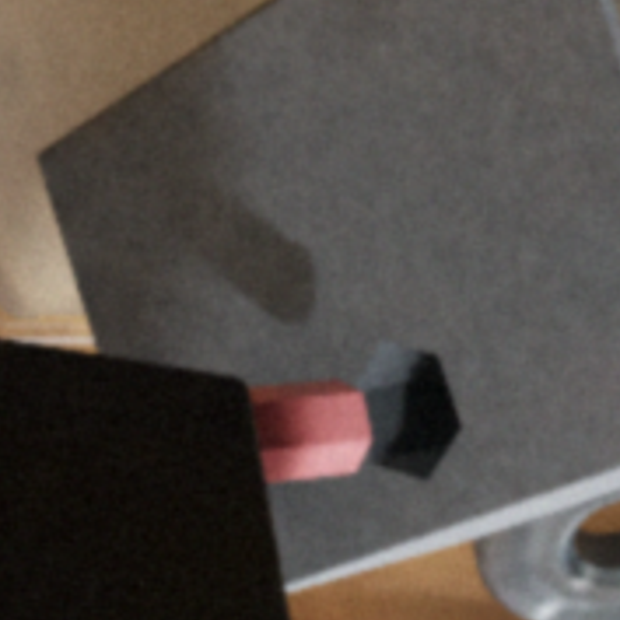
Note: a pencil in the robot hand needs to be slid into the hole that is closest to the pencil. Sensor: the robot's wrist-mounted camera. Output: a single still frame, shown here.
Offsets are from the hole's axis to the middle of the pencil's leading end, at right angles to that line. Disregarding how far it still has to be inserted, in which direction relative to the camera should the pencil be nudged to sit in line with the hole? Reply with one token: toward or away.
away

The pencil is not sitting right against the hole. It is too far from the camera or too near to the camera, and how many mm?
Too near to the camera, by 4.6 mm.

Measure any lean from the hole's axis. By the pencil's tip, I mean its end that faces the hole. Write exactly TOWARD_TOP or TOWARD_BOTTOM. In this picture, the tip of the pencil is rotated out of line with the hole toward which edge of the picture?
TOWARD_BOTTOM

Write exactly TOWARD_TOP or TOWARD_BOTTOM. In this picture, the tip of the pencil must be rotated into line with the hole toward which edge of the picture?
TOWARD_TOP

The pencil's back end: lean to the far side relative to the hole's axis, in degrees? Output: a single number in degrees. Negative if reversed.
10.2

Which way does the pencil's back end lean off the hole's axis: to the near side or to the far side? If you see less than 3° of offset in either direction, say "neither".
Far side

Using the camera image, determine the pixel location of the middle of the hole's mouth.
(404, 410)

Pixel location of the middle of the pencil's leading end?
(346, 425)

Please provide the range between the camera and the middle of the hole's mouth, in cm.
20.2 cm

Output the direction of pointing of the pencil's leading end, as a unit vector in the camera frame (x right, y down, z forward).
[0.88, -0.10, 0.47]

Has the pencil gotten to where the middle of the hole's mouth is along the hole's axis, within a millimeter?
No

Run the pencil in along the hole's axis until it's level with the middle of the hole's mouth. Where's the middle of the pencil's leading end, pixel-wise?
(442, 403)
